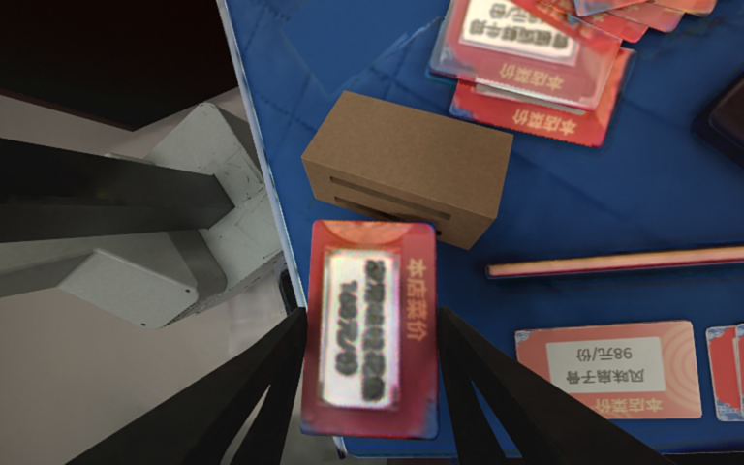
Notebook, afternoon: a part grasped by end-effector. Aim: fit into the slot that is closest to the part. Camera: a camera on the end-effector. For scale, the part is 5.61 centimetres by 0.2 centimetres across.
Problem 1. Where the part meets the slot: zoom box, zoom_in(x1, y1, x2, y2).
zoom_in(60, 10, 500, 450)
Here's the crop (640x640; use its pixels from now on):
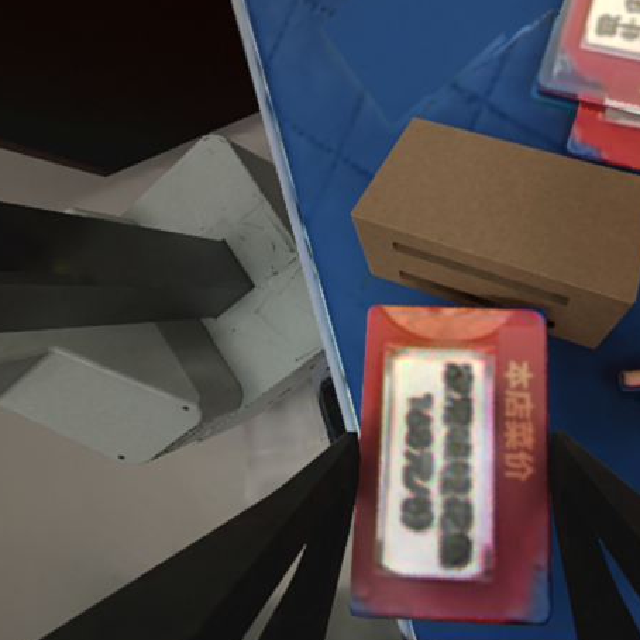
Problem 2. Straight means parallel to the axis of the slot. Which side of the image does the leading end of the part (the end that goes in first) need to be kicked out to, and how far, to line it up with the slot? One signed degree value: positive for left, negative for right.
-22°
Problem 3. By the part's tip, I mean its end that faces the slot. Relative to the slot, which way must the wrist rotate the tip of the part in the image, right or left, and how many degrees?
Right, 22 degrees
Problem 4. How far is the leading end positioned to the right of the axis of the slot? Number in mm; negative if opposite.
-1.8
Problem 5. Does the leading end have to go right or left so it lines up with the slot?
Right
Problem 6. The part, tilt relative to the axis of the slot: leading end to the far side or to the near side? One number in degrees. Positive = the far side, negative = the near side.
-13
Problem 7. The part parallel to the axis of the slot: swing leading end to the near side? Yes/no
No
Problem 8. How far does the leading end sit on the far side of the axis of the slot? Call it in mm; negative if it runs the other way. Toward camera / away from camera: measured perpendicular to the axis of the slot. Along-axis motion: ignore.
4.1
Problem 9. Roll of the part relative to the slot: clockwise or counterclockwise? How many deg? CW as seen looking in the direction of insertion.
Clockwise, 2 degrees
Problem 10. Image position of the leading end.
[457, 306]
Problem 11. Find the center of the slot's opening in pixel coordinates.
[477, 273]
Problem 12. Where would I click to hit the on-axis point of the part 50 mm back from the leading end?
[453, 472]
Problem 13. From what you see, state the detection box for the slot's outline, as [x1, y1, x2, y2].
[392, 241, 570, 306]
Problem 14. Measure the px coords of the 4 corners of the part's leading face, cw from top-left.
[370, 304], [544, 307], [543, 308], [372, 305]
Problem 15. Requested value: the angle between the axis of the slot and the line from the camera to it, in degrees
58 degrees
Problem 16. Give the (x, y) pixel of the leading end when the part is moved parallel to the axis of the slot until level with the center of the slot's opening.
[469, 277]
